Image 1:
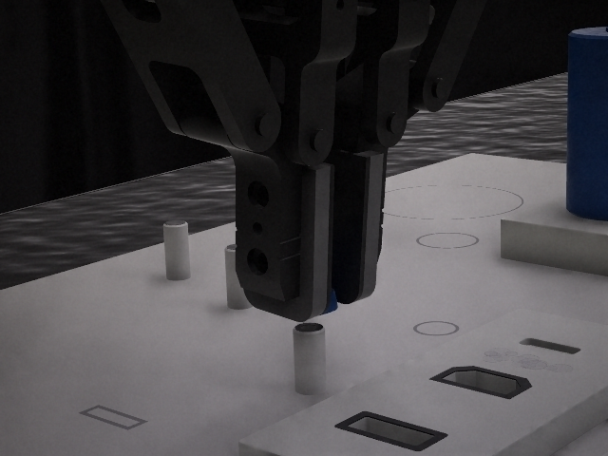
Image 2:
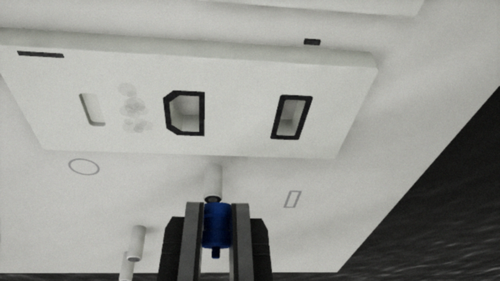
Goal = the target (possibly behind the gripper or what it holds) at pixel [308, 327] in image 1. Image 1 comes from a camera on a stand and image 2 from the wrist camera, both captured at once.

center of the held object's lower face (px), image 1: [313, 313]
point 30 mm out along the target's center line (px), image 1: [304, 208]
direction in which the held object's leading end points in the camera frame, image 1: [0.22, 0.97, 0.07]
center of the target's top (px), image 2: [212, 200]
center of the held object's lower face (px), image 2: [217, 205]
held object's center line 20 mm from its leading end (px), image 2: [215, 256]
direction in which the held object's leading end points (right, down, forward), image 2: [-0.01, -0.91, 0.42]
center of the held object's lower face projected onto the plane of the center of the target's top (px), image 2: [217, 196]
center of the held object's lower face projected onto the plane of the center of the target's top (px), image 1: [314, 331]
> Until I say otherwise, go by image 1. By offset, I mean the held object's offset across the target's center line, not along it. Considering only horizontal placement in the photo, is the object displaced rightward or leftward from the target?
It's displaced rightward.
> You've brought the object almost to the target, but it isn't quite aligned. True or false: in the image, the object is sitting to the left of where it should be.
False
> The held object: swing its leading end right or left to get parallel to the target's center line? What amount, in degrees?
left, 10.6°
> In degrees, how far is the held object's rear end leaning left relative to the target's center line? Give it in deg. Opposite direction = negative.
10.6
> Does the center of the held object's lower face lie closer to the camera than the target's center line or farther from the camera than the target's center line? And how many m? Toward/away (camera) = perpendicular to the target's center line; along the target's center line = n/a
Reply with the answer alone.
closer, 0.004 m
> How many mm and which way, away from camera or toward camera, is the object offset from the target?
4 mm toward the camera.
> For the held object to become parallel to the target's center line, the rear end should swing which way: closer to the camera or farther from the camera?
closer
